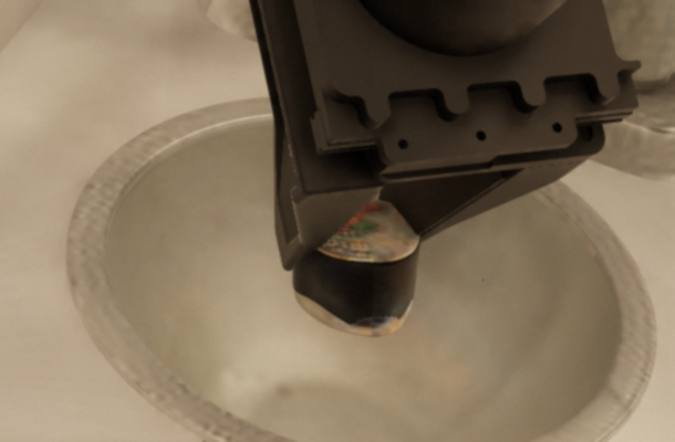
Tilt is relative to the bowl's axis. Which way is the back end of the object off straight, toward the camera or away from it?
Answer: Away from the camera, by 6°.

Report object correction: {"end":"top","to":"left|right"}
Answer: {"end":"top","to":"right"}

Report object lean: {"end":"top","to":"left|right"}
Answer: {"end":"top","to":"left"}

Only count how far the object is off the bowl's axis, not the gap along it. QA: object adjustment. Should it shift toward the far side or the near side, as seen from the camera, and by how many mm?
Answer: Far side, 16 mm

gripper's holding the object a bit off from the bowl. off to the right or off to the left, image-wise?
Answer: to the left
